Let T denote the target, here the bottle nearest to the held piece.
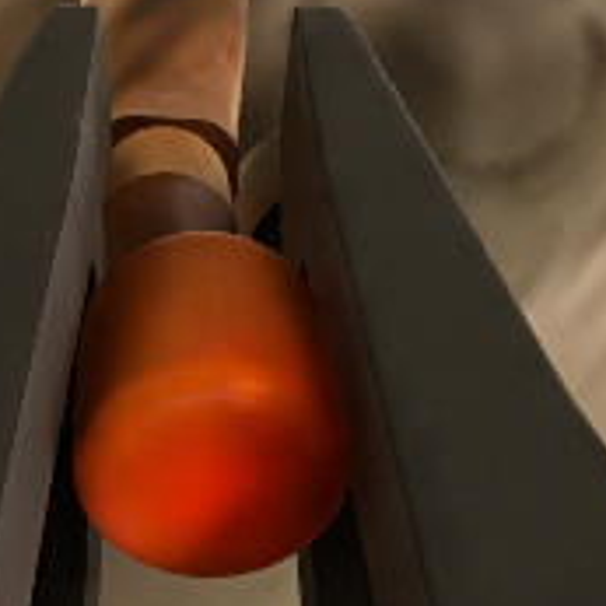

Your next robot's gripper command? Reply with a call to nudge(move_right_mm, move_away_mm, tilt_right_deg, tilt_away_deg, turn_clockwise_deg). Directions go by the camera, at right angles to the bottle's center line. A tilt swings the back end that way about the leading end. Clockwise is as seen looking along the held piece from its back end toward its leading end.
nudge(-1.6, 0.1, 1, -2, 0)
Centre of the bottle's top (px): (165, 241)
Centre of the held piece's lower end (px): (202, 330)
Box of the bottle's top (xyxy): [91, 171, 239, 307]
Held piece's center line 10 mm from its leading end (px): (210, 442)
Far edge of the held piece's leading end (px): (211, 428)
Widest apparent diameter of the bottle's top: 148 px
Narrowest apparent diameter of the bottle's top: 135 px
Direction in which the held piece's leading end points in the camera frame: [-0.08, -0.28, 0.96]
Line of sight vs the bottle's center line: 23°
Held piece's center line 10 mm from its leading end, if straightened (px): (215, 435)
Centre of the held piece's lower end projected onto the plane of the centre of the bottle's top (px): (191, 238)
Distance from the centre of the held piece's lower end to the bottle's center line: 2 mm
